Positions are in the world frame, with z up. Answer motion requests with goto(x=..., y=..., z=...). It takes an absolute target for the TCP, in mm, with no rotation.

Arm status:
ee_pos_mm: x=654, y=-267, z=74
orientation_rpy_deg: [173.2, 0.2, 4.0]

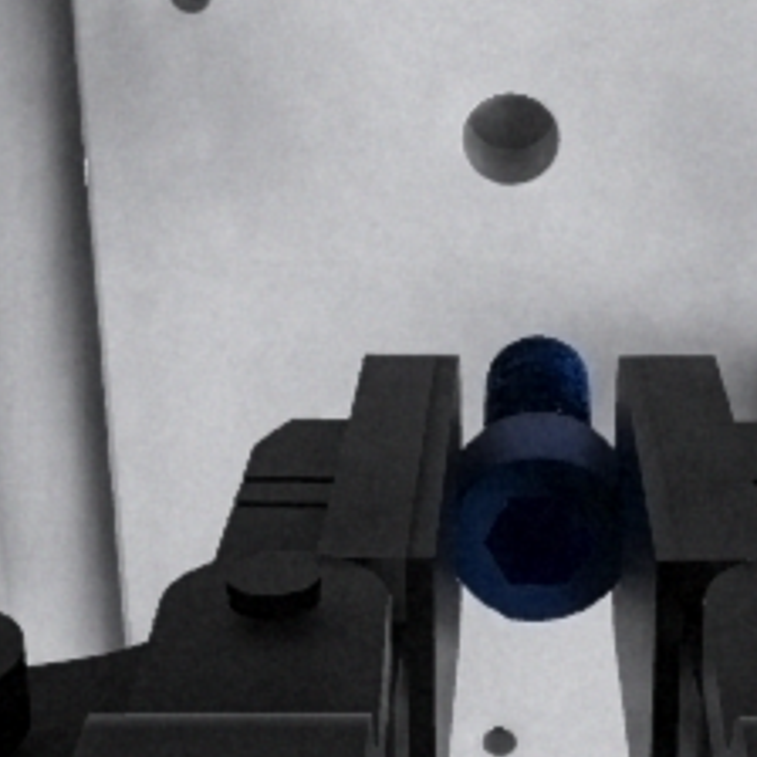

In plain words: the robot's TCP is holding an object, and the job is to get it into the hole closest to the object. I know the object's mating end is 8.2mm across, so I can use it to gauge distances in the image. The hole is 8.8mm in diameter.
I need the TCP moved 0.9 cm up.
goto(x=654, y=-267, z=83)
